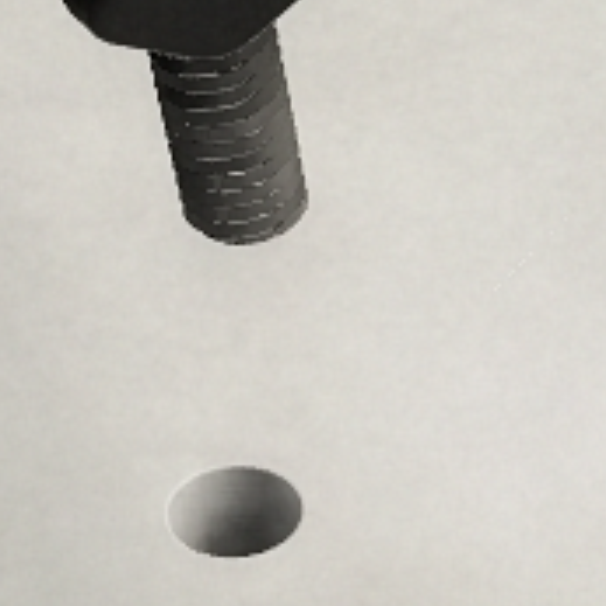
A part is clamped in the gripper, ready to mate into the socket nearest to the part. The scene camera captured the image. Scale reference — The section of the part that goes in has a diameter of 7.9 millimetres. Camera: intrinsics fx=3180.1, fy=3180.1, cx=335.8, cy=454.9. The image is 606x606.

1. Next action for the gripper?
Tilt the part's upper end 7° to the right and 3° away from the viewer, pivoting on its leading end. Shift the part 2.0 mm to the left and 1.2 mm toward the viewer. Then slide it straight in.
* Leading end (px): (246, 206)
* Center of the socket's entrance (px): (234, 510)
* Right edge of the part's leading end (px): (309, 197)
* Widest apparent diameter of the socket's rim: 131 px
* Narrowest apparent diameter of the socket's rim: 89 px
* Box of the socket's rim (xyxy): [169, 466, 299, 555]
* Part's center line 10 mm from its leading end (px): (220, 82)
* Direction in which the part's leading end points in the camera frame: [0.14, 0.70, 0.70]
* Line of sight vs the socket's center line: 48°
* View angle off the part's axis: 50°
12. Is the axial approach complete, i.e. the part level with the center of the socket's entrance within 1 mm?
No
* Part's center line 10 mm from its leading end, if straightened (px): (239, 75)
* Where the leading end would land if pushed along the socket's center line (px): (262, 496)
